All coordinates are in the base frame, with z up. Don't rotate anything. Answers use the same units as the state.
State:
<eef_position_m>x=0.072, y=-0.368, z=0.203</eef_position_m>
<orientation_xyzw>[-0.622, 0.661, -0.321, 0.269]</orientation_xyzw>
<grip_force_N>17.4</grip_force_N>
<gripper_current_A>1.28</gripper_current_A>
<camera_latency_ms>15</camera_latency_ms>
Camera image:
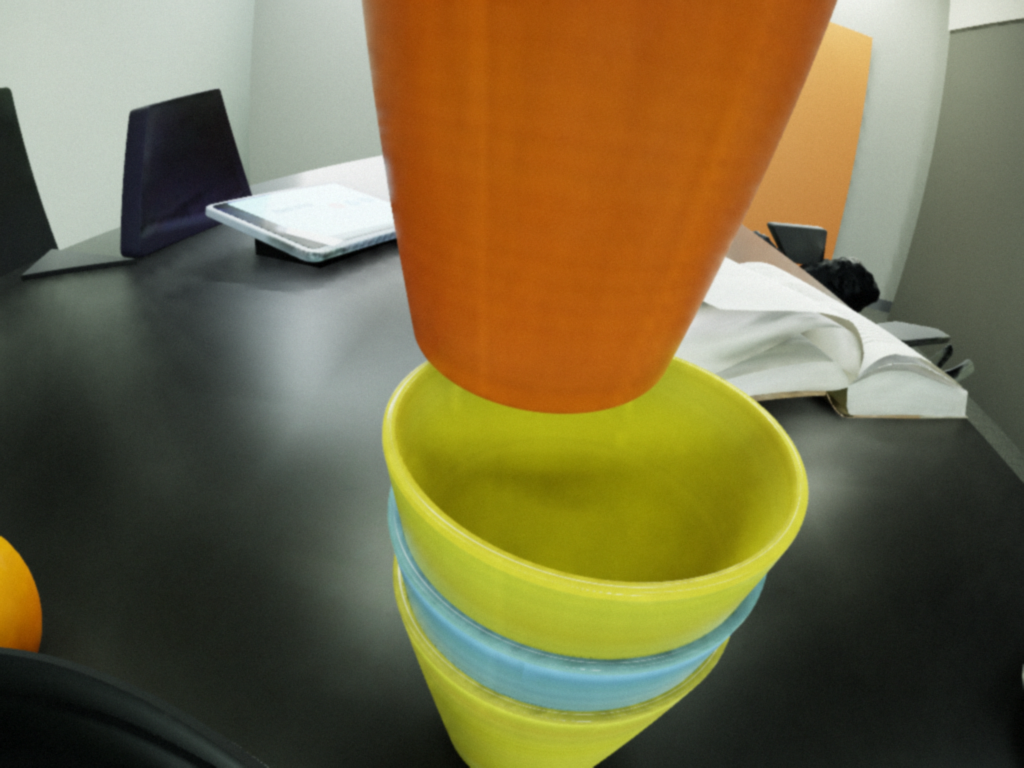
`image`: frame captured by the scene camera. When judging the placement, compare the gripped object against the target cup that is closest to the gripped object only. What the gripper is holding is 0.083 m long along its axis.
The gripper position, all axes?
x=0.072, y=-0.368, z=0.203
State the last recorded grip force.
17.4 N
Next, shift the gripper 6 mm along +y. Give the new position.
x=0.072, y=-0.362, z=0.203
